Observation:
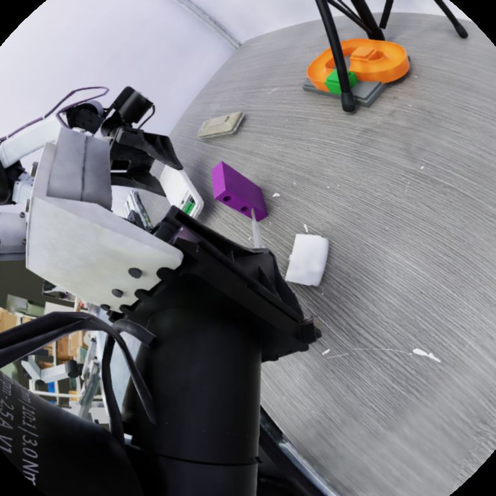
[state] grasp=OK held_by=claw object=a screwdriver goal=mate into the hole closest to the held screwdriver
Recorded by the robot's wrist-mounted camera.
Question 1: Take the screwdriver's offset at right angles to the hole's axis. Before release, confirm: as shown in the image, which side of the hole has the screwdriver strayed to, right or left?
Right
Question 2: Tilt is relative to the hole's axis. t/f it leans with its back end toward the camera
true
